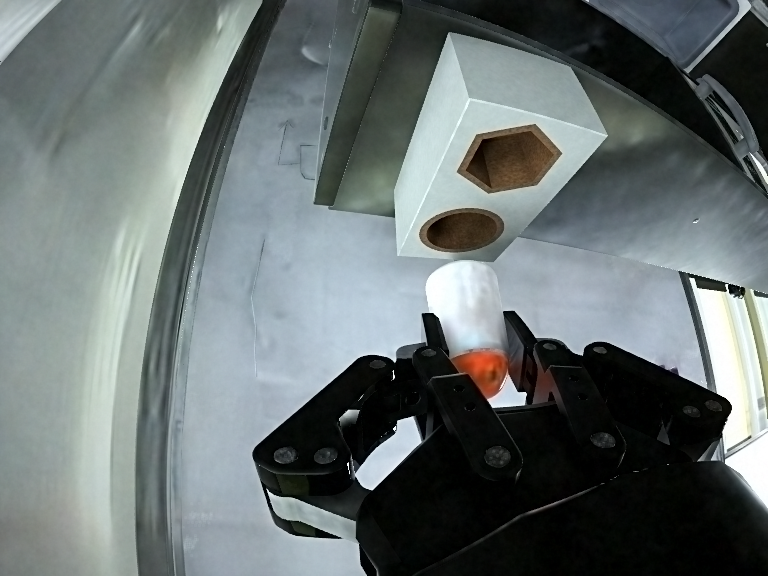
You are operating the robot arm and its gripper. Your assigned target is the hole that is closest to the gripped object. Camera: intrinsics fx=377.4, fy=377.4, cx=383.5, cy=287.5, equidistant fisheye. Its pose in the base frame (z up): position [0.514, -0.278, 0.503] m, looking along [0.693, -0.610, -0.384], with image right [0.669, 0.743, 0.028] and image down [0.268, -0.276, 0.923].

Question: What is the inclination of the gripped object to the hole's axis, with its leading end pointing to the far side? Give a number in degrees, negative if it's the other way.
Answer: 15
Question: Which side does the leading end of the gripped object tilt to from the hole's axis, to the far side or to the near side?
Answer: Far side
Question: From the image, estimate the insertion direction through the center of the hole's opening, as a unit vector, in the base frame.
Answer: [0.00, 0.00, -1.00]
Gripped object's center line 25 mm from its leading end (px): (468, 325)
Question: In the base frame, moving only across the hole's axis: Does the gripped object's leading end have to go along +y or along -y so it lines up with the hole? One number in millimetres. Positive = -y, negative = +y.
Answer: -5
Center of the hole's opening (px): (462, 232)
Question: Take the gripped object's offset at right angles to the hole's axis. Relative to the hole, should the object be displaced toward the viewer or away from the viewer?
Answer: Toward the viewer
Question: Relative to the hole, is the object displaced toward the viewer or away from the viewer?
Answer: Away from the viewer
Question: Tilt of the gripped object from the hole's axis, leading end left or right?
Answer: Left
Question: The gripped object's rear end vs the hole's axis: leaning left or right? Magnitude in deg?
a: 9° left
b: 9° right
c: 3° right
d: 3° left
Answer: c
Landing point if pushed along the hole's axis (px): (455, 237)
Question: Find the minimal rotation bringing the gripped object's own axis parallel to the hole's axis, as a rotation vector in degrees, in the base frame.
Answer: [9, 12, 0]
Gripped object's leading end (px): (460, 281)
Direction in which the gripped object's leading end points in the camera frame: [-0.01, -0.79, 0.61]
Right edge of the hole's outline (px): (497, 227)
